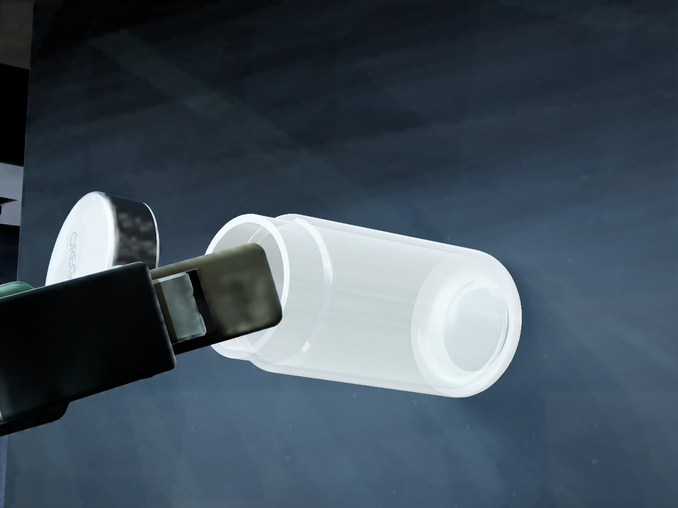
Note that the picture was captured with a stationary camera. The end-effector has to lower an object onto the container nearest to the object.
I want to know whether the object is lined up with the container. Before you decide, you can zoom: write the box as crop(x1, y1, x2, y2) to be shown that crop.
crop(0, 88, 420, 508)
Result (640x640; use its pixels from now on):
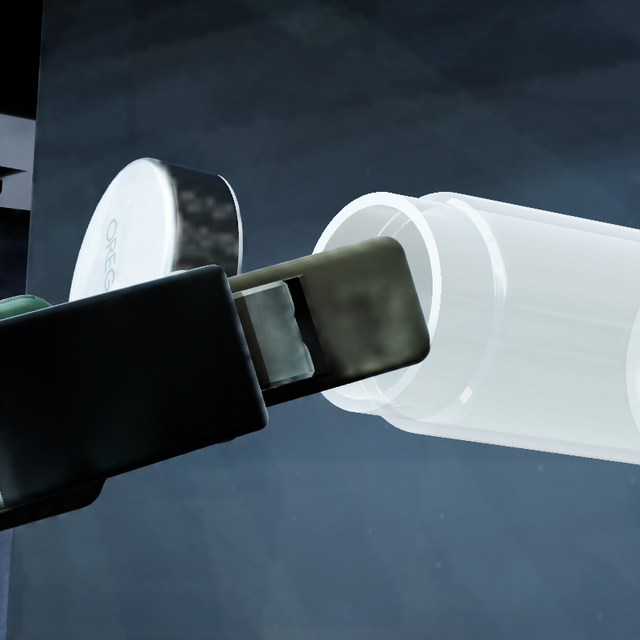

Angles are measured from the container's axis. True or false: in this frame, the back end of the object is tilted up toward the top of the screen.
True

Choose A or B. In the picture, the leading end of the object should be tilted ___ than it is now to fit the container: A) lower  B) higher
B

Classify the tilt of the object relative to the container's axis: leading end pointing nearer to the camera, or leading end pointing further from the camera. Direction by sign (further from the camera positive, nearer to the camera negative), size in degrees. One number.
-15

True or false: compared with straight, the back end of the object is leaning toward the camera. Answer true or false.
false

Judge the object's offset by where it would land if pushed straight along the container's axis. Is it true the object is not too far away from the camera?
No

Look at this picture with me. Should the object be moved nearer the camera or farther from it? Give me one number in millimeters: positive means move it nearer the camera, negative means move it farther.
+16.7 mm

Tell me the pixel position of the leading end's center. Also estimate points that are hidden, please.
(187, 298)

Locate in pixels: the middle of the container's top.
(367, 301)

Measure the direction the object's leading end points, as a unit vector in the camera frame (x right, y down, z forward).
[0.87, 0.21, 0.45]

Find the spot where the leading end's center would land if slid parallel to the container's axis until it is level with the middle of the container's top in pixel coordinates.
(304, 317)

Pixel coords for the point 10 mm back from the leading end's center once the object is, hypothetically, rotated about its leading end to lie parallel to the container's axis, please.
(140, 291)
